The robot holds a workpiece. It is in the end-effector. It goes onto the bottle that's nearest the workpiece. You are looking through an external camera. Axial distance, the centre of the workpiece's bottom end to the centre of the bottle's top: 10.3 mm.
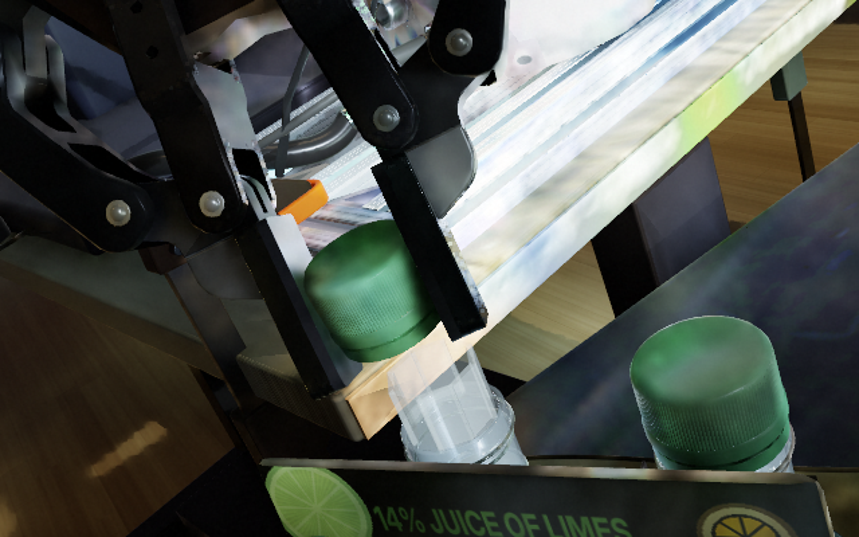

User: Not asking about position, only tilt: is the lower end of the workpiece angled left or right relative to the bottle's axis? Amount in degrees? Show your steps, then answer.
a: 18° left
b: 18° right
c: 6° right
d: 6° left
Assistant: Lower end at [394, 322]
10 mm back along its center line: [373, 286]
If it were straight, that would be at [377, 284]
The difference has a component of 4.9 px left
At about 4.85 px/mm, that's 4.9 / 4.85 = 1.0 mm
Its back end leans asin(1.0 / 10) = 6° that way, so its lower end points right
So: c
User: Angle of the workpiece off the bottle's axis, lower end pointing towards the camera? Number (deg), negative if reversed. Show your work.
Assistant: Lower end at [394, 322]
10 mm back along its center line: [373, 286]
If it were straight, that would be at [377, 284]
The difference has a component of 0.3 px closer to the camera
At about 2.16 px/mm, that's 0.3 / 2.16 = 0.1 mm
Its back end leans asin(0.1 / 10) = 1° that way, so its lower end points farther from the camera
So: -1
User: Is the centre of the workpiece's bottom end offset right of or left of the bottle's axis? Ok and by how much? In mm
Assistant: Left, 3.0 mm
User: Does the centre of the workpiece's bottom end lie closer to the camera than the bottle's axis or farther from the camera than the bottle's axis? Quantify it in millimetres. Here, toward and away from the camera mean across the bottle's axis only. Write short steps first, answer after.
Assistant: Lower end at [394, 322], bottle at [430, 367]
Gap along the axis ≈ 10.3 mm
Pushed straight on, it lands at [411, 360]
Its miss has a component of 14.3 px farther from the camera
Scale that way ≈ 2.48 px/mm
Offset = 14.3 / 2.48 = 5.8 mm
So: Farther, 5.8 mm
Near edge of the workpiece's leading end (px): [407, 351]
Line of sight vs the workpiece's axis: 60°
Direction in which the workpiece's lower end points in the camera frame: [0.43, 0.77, 0.47]
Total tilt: 6°
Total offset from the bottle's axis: 6.5 mm
